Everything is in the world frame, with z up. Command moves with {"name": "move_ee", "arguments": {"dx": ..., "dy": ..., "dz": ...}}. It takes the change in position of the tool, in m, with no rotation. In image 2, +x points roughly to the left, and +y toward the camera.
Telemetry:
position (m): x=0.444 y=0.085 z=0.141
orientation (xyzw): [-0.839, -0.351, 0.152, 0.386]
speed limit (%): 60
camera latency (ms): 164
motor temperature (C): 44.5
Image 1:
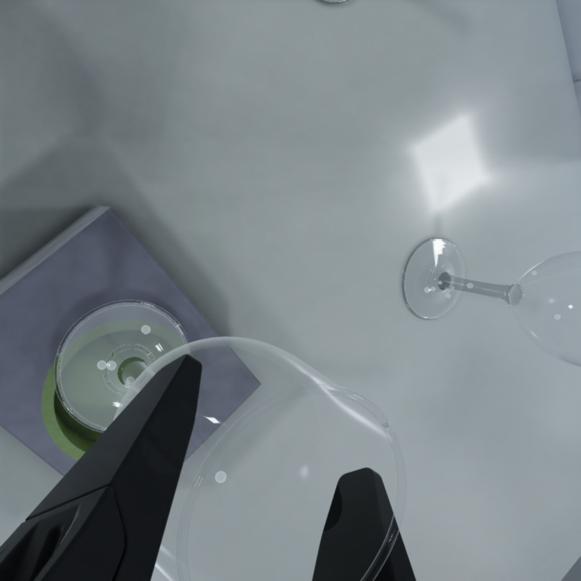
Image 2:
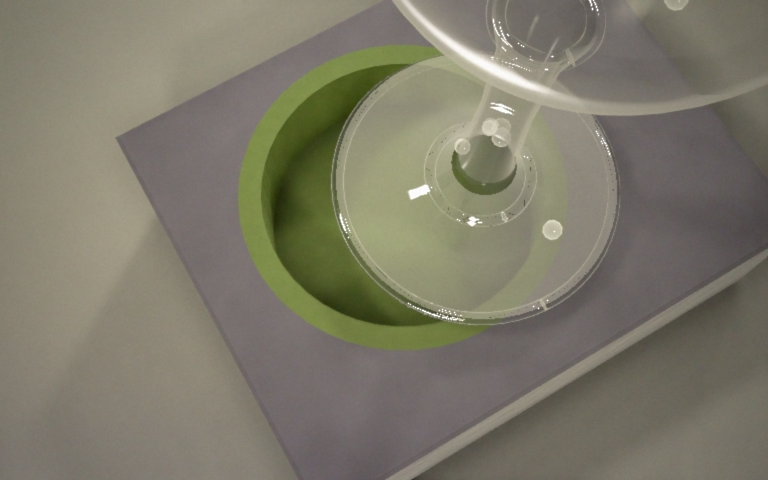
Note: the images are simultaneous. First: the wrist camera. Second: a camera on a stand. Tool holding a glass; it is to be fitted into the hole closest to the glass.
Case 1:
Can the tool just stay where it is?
{"name": "move_ee", "arguments": {"dx": 0.000, "dy": 0.000, "dz": 0.000}}
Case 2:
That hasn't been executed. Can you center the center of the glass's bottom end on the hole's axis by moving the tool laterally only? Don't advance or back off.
{"name": "move_ee", "arguments": {"dx": 0.014, "dy": -0.001, "dz": 0.000}}
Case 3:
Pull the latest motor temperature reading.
44.5 C
